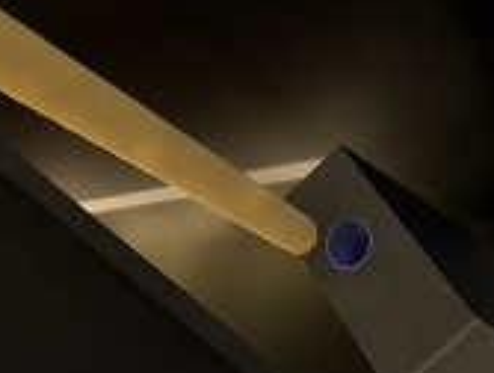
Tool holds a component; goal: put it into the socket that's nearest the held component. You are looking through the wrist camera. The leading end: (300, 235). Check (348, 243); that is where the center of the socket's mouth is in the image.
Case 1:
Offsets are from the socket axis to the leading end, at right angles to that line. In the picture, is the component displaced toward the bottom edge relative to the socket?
Yes
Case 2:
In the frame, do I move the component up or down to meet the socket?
up
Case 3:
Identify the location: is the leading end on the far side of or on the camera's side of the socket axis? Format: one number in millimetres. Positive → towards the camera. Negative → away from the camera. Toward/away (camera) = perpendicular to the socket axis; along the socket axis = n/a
-3.5
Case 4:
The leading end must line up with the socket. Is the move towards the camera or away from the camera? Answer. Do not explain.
towards
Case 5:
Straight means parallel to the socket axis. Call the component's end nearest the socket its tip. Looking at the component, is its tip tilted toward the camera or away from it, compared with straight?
away
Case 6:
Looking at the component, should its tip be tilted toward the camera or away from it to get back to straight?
toward
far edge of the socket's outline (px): (331, 232)
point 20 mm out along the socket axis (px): (248, 179)
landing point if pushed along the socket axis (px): (320, 248)
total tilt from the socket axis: 20 degrees
